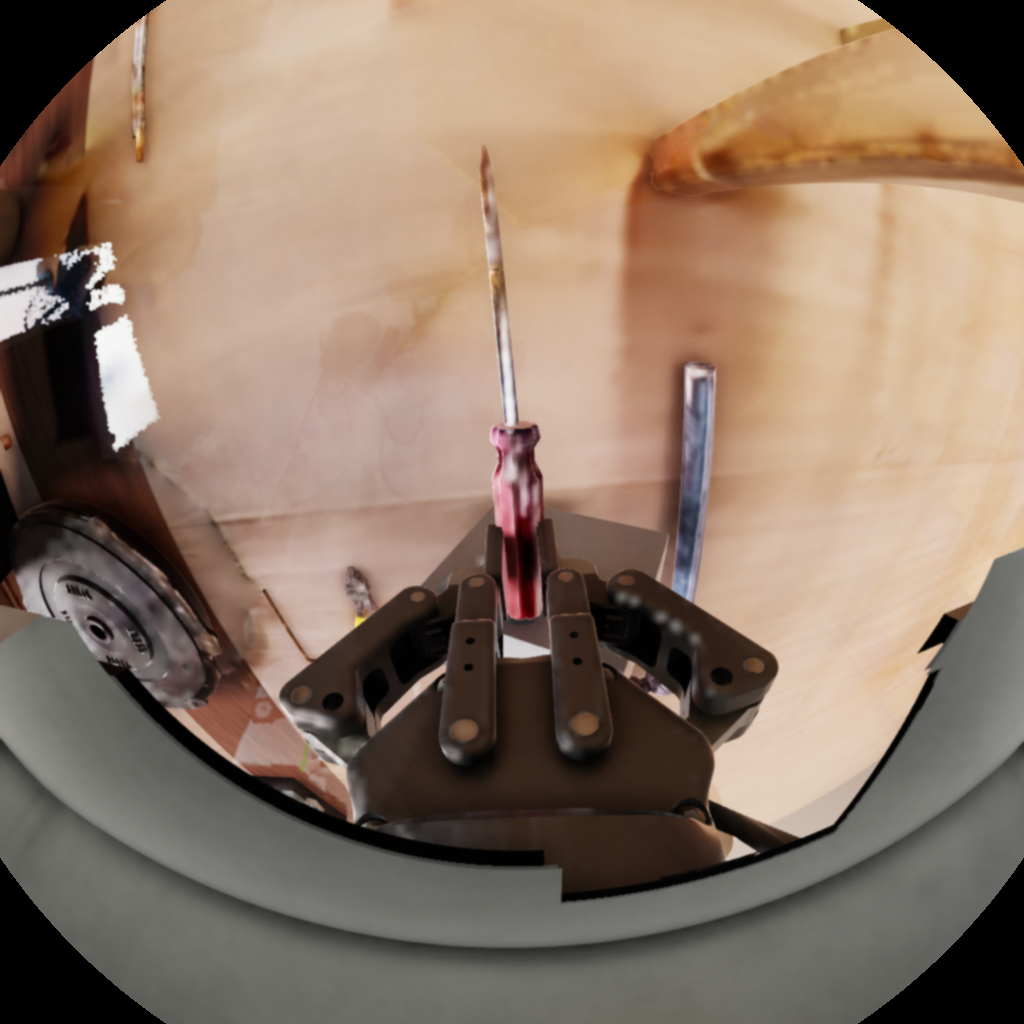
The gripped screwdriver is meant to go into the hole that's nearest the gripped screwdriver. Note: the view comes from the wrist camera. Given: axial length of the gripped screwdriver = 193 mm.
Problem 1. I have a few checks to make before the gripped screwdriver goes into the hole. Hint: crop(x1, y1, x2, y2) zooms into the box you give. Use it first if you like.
crop(400, 450, 670, 720)
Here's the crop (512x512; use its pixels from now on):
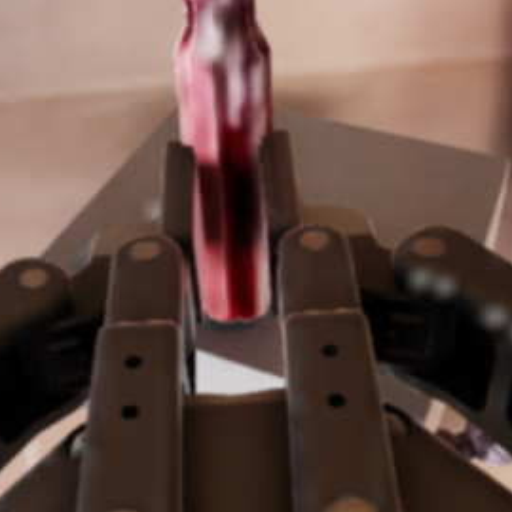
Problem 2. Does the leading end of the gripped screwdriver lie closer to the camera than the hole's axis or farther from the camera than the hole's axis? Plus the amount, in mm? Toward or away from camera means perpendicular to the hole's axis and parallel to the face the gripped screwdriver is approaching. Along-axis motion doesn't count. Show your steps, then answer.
Leading end at [236, 305], hole at [228, 297]
Gap along the axis ≈ 3.0 mm
Pushed straight in, it lands at [237, 313]
Its miss has a component of 16.1 px closer to the camera
Scale that way ≈ 3.01 px/mm
Offset = 16.1 / 3.01 = 5.3 mm
Answer: 5.3 mm closer
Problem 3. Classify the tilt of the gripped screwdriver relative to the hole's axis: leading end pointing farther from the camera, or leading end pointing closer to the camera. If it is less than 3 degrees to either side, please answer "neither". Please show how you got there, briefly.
If it were straight, the gripped screwdriver would be seen about 42° from end-on
It's seen about 53° from end-on
Its tail end leans 53 - 42 = 11° farther from the camera, so its leading end points closer to the camera
Answer: Closer
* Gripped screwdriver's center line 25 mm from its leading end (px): [230, 215]
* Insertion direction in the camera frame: [0.07, 0.82, 0.56]
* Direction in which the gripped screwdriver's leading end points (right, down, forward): [0.07, 0.92, 0.39]
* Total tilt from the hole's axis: 11 degrees
